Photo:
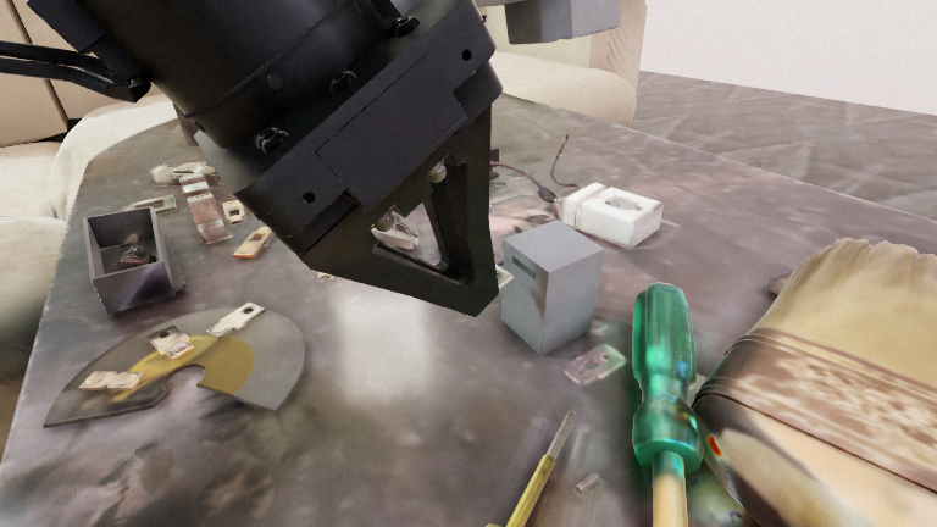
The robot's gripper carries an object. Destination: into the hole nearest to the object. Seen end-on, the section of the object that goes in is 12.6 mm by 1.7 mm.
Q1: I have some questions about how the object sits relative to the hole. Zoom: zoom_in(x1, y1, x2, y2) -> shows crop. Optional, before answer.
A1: zoom_in(460, 200, 590, 330)
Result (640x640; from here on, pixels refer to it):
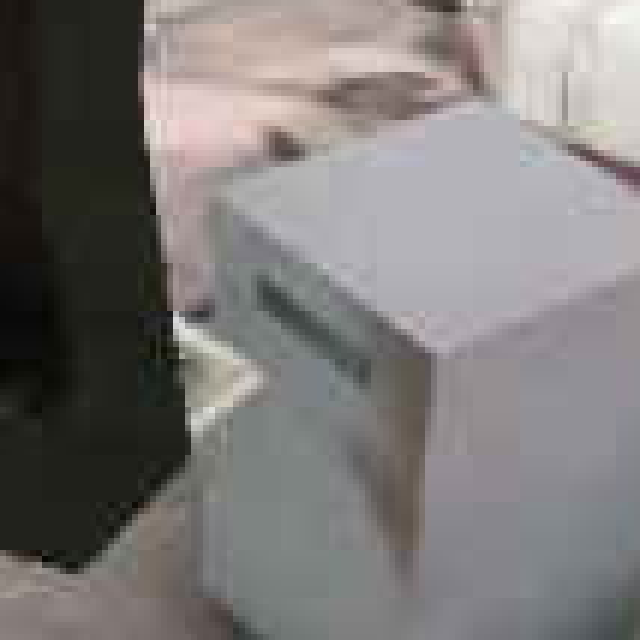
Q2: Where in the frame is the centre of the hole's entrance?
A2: [311, 330]
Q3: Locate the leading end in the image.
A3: [215, 344]
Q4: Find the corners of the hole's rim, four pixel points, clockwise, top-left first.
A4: [262, 278], [364, 355], [361, 384], [261, 306]
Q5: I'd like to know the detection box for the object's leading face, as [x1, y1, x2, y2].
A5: [167, 309, 265, 381]
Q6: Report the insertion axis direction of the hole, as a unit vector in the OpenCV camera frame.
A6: [0.84, -0.32, 0.44]
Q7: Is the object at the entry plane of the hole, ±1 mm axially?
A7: No
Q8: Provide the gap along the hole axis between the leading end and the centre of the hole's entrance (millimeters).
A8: 10 mm
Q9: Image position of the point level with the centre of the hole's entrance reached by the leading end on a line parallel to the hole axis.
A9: [306, 307]
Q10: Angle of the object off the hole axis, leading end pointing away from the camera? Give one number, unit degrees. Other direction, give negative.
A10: -11.3
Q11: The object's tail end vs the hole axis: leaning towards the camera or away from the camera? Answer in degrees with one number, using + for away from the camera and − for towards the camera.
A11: 11.3
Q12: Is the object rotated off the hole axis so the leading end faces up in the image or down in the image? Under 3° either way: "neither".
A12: Up
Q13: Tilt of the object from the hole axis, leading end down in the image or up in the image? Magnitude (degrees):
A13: Up, 15.9°
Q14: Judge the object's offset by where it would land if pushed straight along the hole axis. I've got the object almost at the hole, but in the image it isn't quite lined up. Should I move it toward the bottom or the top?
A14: bottom
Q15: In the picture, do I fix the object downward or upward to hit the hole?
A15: Fix it downward in the picture.
